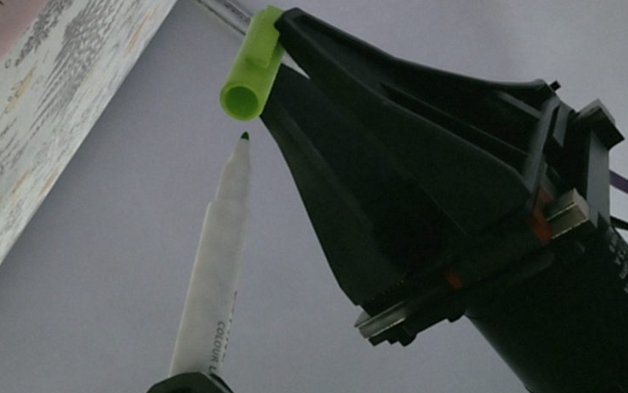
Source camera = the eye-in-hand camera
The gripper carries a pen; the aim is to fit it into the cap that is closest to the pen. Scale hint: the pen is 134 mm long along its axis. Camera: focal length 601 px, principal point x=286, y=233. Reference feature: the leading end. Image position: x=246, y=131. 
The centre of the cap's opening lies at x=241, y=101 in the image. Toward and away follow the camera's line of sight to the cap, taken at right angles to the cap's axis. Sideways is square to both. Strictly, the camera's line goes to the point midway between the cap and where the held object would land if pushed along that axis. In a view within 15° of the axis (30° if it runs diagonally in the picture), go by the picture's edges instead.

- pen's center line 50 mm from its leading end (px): x=207, y=316
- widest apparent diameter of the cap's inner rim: 34 px
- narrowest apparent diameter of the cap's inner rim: 29 px
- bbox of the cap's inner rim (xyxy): [224, 86, 258, 116]
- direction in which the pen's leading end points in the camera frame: [0.13, -0.86, 0.49]
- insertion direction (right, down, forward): [0.16, -0.67, 0.72]
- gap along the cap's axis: 1.9 mm
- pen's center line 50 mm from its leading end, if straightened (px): x=191, y=275
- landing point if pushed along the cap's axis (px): x=247, y=127
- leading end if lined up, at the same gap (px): x=239, y=105

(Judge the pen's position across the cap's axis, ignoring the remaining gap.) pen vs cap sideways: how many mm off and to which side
3.9 mm, right

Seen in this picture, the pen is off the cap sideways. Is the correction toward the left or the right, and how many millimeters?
Toward the left, 3.9 mm

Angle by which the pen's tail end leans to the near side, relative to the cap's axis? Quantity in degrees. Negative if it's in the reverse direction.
-15.7

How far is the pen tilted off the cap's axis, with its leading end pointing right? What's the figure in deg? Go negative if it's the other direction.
-7.6

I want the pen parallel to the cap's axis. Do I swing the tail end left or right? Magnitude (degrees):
left, 7.6 degrees

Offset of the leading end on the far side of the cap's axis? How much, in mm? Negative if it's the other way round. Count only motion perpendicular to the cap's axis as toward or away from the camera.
6.4
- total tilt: 17.4 degrees
